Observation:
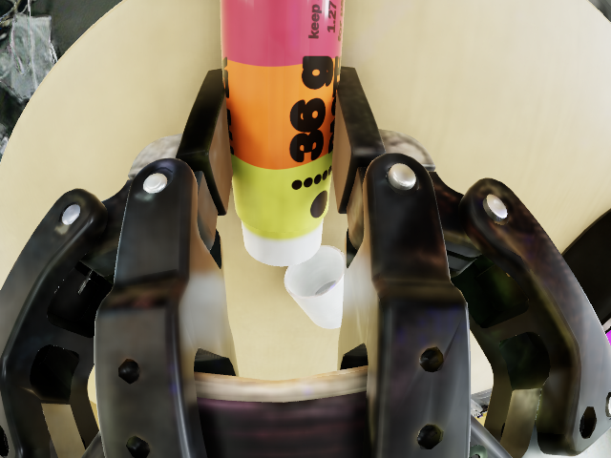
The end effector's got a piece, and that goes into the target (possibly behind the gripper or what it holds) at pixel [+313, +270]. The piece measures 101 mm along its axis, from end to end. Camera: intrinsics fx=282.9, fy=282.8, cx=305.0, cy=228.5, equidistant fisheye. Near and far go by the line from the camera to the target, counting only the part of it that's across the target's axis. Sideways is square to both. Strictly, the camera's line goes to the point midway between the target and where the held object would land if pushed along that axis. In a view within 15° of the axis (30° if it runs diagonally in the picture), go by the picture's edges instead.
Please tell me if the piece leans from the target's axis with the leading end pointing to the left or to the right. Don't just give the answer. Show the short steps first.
Leading end at [282, 239]
50 mm back along its center line: [281, 90]
If it were straight, that would be at [199, 113]
The difference has a component of 79.0 px to the right
At about 3.81 px/mm, that's 79.0 / 3.81 = 20.7 mm
Its tail end leans asin(20.7 / 50) = 24° that way, so its leading end points to the left
Answer: left

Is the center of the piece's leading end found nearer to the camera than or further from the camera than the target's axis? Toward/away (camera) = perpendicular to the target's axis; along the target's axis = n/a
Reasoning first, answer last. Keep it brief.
Leading end at [282, 239], target at [313, 270]
Gap along the axis ≈ 29.0 mm
Pushed straight in, it lands at [315, 286]
Its miss has a component of 14.0 px nearer to the camera
Scale that way ≈ 1.68 px/mm
Offset = 14.0 / 1.68 = 8.3 mm
Answer: nearer

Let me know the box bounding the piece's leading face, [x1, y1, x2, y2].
[244, 216, 321, 266]

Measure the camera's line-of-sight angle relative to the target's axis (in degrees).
46°

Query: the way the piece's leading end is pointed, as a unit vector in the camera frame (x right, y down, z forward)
[-0.03, 0.78, 0.63]

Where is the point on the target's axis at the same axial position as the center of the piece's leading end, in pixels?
[283, 223]
